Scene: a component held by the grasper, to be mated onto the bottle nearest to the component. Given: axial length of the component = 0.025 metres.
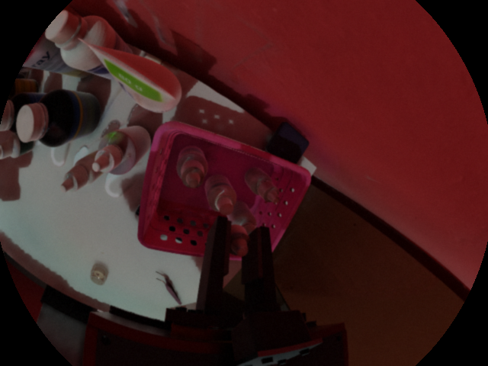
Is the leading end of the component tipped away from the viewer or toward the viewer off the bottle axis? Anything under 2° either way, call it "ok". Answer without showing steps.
away
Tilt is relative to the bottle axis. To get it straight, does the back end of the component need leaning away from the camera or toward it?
Away from the camera
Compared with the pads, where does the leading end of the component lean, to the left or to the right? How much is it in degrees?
0°
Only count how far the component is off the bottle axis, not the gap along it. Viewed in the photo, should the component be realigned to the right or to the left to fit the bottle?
Right
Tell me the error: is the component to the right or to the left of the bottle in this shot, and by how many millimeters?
To the left, 2.7 millimeters
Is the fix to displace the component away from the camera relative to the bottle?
No
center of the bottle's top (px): [226, 209]
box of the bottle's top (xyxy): [219, 203, 233, 215]
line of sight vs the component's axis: 27°
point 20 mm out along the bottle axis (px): [231, 221]
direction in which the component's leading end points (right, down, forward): [-0.26, -0.12, 0.96]
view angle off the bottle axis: 34°
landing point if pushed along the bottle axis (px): [224, 212]
